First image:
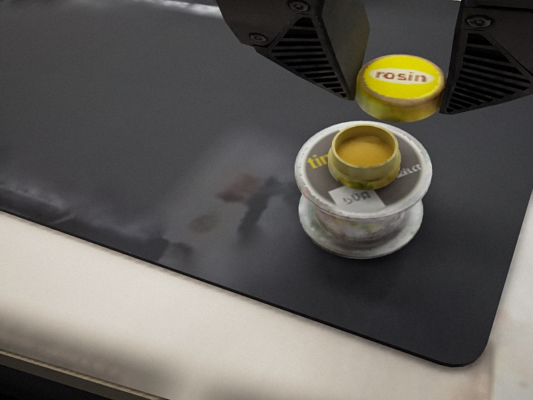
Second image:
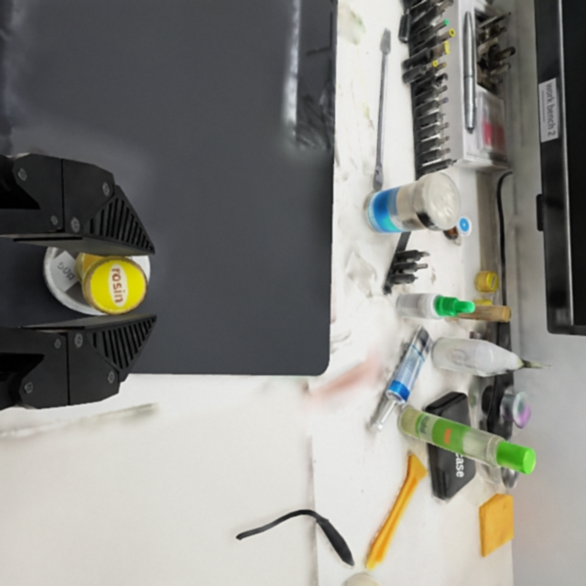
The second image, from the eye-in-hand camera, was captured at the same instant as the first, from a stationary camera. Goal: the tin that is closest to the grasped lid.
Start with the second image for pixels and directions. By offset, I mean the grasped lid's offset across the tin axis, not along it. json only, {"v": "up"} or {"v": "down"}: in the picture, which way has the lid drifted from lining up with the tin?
{"v": "down"}

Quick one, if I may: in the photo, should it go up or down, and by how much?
Up, 11.3 mm

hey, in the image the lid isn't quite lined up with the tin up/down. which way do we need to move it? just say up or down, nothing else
up
